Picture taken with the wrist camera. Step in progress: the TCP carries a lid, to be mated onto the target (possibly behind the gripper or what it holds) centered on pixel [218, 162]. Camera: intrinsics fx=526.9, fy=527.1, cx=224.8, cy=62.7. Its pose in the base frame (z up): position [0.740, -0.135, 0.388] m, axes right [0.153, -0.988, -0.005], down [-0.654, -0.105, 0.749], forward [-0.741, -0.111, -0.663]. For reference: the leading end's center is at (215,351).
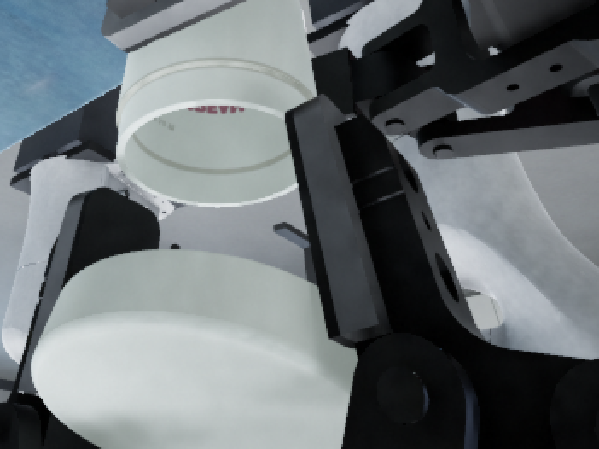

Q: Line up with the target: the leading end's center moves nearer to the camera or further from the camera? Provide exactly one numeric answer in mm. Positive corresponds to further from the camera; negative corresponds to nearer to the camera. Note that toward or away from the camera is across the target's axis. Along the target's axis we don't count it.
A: 8.1
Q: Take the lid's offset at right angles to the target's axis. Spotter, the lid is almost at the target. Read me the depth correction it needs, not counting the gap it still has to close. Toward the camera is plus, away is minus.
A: -8.1 mm
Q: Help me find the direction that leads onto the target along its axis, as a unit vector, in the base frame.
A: [0.00, 0.00, -1.00]
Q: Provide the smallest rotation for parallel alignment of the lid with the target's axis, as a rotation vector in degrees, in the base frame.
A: [11, -11, 0]
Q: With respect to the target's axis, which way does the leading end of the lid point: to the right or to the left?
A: right
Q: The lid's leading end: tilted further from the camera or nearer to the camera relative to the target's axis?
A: further
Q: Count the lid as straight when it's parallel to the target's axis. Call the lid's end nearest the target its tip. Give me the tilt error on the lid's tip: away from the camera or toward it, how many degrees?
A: Away from the camera, 13°
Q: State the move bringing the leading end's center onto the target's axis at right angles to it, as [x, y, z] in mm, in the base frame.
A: [-8.0, -1.1, 0.0]
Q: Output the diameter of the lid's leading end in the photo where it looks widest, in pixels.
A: 335 px
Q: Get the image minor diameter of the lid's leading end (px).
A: 166 px
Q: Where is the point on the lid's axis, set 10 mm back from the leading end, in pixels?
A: (203,420)
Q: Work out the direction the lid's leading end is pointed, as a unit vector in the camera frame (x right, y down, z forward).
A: [0.16, -0.57, 0.80]
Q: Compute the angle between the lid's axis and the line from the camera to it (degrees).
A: 65°
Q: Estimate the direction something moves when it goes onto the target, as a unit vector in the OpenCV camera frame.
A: [0.00, -0.75, 0.66]
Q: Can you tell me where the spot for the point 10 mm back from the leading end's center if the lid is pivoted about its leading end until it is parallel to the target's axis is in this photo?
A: (214,425)
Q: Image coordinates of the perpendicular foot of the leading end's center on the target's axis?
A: (215,362)
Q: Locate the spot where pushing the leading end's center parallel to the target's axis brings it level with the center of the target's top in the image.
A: (218,142)
